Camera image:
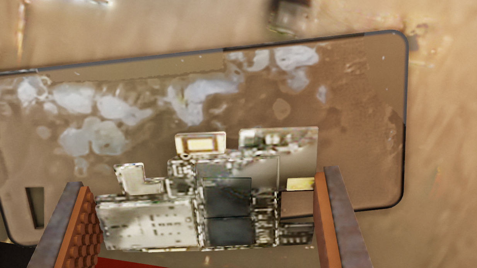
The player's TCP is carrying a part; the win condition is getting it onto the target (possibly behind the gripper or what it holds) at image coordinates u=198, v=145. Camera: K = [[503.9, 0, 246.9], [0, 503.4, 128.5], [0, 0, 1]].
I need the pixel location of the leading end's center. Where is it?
(205, 194)

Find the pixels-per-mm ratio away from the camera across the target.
2.5

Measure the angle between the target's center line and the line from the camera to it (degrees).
20 degrees

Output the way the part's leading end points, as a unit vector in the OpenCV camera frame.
[-0.01, -0.59, 0.81]

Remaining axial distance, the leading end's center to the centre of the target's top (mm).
41 mm

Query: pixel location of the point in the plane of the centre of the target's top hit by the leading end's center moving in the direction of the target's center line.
(208, 147)

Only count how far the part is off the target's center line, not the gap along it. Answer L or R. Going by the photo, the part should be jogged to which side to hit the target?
L

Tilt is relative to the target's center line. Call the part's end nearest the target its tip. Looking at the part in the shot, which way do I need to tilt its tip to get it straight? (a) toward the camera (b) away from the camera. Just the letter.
b

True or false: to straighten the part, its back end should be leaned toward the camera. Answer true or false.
true

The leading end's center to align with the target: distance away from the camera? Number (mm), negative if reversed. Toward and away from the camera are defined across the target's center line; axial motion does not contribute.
-1

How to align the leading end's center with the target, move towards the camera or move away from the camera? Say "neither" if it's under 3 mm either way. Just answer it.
neither
